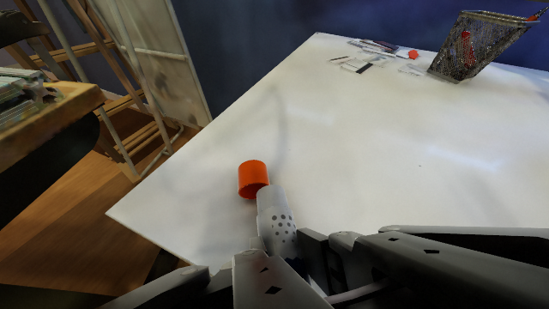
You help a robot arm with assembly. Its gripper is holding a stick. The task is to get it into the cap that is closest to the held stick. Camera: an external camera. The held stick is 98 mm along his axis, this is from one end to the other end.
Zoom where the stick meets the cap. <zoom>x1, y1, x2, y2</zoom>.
<zoom>220, 160, 340, 280</zoom>
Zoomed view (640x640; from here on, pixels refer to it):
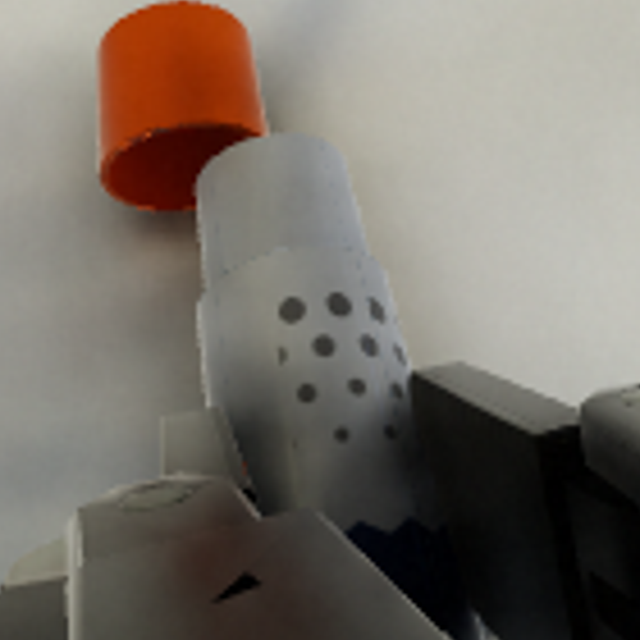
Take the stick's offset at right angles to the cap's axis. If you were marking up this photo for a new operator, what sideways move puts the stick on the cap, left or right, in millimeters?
Left, 12.7 mm
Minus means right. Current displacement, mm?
-12.7 mm
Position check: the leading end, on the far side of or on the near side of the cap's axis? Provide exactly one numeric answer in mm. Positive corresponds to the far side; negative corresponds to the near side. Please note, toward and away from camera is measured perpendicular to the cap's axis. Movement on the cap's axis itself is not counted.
-1.0
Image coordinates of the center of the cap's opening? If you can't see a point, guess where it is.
[187, 170]
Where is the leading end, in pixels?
[271, 181]
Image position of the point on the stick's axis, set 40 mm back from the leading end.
[322, 457]
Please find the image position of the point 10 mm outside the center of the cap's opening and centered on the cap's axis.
[193, 229]
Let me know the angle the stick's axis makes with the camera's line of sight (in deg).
56 deg
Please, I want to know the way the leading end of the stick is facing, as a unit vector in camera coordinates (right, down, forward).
[-0.17, -0.66, 0.73]
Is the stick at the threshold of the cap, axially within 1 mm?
no
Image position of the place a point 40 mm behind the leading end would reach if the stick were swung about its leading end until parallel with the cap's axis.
[321, 467]
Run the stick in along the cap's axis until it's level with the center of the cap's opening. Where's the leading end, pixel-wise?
[267, 154]
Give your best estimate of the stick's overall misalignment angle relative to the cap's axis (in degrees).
6 deg
